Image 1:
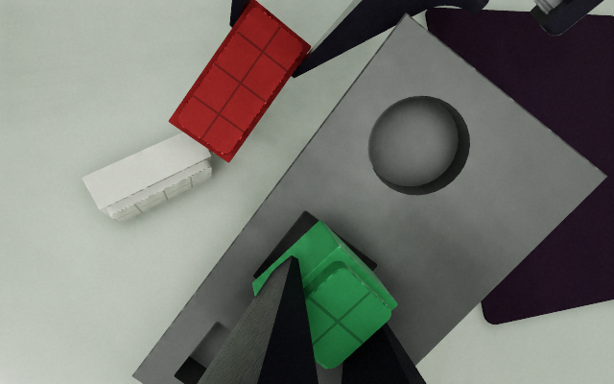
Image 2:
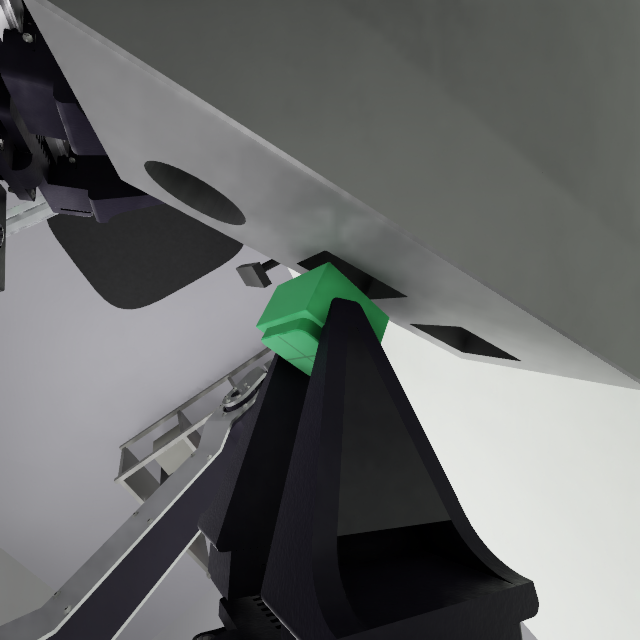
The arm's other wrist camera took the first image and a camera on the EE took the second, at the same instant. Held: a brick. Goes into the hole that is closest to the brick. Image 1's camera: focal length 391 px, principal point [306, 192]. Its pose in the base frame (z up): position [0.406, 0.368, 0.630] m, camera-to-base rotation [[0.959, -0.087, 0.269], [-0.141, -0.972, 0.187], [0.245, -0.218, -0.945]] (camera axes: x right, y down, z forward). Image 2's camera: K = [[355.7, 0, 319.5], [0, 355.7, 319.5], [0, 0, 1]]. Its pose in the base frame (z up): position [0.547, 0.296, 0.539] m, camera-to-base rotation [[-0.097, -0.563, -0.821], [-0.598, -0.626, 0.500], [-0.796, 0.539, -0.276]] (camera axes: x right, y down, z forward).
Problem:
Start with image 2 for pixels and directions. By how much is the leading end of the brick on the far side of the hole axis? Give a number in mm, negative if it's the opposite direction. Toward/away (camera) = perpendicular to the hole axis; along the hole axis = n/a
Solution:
-0.7
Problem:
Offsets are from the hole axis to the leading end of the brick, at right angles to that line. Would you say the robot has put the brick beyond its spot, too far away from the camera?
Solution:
No
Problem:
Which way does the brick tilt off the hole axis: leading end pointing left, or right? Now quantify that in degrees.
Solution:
0°
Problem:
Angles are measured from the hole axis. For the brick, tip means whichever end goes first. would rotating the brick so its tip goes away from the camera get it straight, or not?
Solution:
no
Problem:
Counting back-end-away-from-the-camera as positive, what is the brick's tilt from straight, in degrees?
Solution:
-21 degrees
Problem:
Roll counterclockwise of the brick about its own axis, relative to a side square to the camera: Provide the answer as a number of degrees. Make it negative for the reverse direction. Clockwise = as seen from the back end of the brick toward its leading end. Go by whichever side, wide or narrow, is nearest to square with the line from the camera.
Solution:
-30
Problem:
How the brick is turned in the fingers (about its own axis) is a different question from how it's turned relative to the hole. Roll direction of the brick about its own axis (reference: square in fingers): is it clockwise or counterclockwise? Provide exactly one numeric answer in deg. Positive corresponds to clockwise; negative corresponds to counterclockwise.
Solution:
+10
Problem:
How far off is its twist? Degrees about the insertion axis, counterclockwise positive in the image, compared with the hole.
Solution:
-11
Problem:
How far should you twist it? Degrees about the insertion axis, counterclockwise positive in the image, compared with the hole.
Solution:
+11
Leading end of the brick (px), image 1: [315, 278]
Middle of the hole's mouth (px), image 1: [314, 270]
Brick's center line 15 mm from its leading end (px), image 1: [328, 303]
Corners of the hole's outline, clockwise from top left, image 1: [305, 209], [378, 265], [322, 327], [252, 276]
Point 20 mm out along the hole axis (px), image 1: [309, 296]
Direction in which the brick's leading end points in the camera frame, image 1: [-0.25, -0.33, 0.91]
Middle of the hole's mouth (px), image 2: [347, 279]
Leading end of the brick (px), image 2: [331, 301]
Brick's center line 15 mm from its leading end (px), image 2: [316, 335]
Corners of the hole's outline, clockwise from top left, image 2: [296, 263], [325, 250], [408, 297], [364, 299]
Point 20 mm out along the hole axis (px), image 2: [326, 327]
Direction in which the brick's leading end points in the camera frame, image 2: [0.36, -0.81, 0.47]
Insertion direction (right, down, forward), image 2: [0.40, -0.91, 0.12]
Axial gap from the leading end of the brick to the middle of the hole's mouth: 10.4 mm
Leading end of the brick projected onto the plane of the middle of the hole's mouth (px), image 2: [342, 276]
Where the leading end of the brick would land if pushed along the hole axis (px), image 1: [317, 266]
